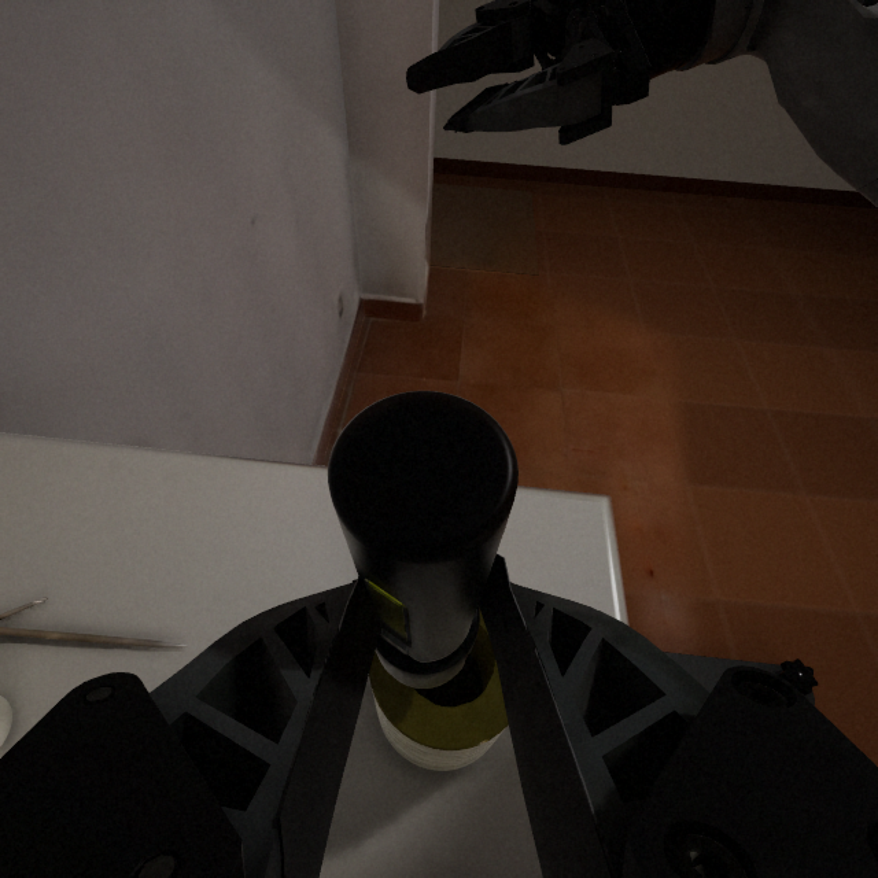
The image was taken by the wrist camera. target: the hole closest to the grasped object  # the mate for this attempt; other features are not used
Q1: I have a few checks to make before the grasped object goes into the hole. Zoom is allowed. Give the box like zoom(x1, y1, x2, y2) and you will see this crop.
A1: zoom(230, 320, 630, 720)
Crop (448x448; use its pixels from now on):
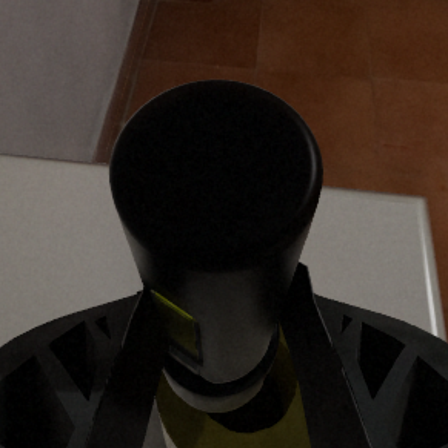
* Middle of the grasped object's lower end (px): (217, 356)
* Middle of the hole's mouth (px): (245, 376)
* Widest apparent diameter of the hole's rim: 107 px
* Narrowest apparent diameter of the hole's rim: 100 px
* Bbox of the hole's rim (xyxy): [194, 326, 296, 433]
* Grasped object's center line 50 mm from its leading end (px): (217, 312)
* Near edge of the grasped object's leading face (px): (208, 412)
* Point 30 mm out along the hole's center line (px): (252, 346)
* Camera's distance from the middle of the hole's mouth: 20.3 cm
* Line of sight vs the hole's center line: 16.0°
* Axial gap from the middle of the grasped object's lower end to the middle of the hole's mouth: 20.5 mm
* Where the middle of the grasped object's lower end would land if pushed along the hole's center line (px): (215, 376)
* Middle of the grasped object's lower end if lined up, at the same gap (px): (250, 356)
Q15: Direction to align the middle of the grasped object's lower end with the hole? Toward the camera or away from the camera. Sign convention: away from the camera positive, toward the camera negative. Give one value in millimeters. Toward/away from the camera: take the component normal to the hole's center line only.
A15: 1.5
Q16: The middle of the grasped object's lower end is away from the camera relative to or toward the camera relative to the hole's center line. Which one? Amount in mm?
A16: Toward, 1.5 mm
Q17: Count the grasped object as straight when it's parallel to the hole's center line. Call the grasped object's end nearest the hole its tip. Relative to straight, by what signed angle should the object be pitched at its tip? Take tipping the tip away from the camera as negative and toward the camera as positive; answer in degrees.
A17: +6.7°
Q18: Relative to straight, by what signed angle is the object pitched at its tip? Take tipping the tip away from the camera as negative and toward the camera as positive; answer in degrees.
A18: -6.7°
